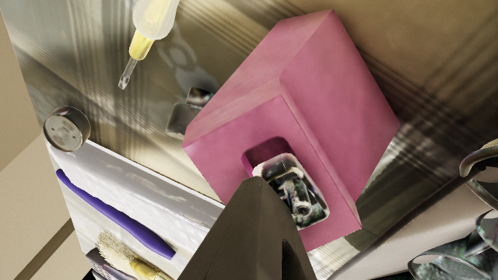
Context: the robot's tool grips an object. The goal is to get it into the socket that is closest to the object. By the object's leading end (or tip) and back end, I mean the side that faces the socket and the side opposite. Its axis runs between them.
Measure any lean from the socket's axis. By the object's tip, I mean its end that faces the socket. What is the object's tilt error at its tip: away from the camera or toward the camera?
The tip is off by 10° toward the camera.
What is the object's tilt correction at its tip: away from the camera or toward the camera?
The tip needs 10° away from the camera.
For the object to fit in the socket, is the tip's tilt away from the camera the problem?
No
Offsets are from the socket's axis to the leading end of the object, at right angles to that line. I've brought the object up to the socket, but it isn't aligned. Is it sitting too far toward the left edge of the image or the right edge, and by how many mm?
The right edge, 2.2 mm
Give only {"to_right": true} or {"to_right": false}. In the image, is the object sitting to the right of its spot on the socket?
{"to_right": true}
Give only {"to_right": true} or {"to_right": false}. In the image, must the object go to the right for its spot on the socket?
{"to_right": false}
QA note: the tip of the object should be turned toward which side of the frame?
Right
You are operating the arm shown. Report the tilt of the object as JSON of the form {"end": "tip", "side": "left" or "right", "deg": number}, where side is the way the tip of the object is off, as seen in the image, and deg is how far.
{"end": "tip", "side": "left", "deg": 5}
